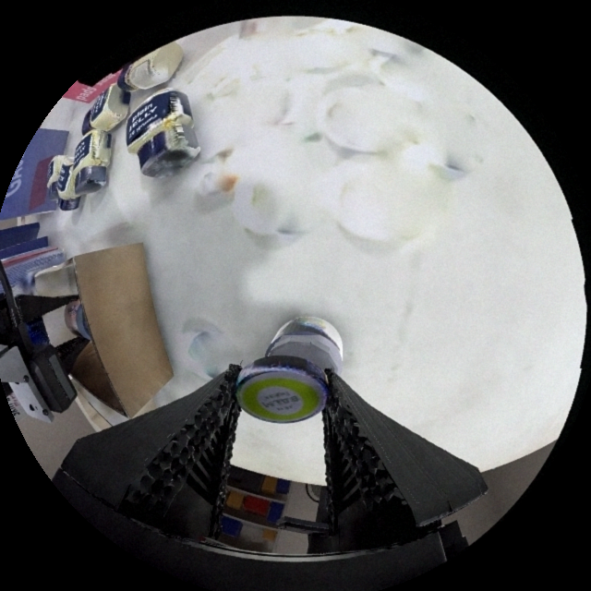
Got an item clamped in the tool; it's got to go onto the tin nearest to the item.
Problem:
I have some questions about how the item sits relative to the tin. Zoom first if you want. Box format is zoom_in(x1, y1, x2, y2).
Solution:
zoom_in(200, 290, 390, 480)
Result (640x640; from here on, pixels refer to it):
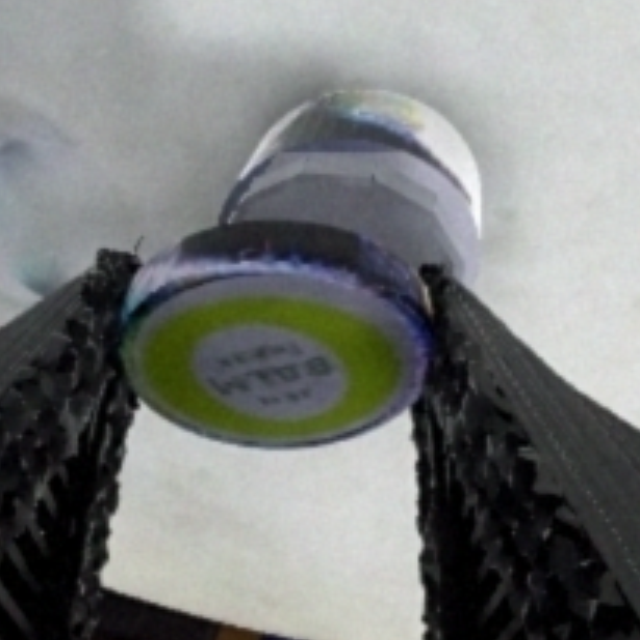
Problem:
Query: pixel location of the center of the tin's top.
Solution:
(337, 280)
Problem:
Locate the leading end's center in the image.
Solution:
(275, 333)
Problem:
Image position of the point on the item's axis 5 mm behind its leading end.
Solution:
(273, 362)
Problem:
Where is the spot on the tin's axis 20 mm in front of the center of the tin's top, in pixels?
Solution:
(308, 380)
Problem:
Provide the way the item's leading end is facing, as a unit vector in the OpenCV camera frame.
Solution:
[0.00, -0.42, 0.91]
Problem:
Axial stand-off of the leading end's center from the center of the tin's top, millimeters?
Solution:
10 mm
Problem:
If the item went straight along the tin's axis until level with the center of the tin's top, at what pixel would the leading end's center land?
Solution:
(293, 285)
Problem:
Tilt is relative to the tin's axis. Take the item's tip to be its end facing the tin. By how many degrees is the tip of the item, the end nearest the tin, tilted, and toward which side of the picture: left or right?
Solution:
12.1° to the left
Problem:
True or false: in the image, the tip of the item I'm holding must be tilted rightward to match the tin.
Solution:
True
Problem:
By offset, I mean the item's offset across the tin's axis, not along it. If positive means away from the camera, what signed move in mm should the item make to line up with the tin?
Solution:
-4 mm
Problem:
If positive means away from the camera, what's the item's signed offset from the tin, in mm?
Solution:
+4 mm
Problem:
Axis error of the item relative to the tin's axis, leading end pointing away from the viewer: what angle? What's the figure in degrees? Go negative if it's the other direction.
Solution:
-4.3
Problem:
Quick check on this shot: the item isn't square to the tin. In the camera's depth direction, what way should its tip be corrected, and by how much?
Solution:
Away from the camera, 4.3°
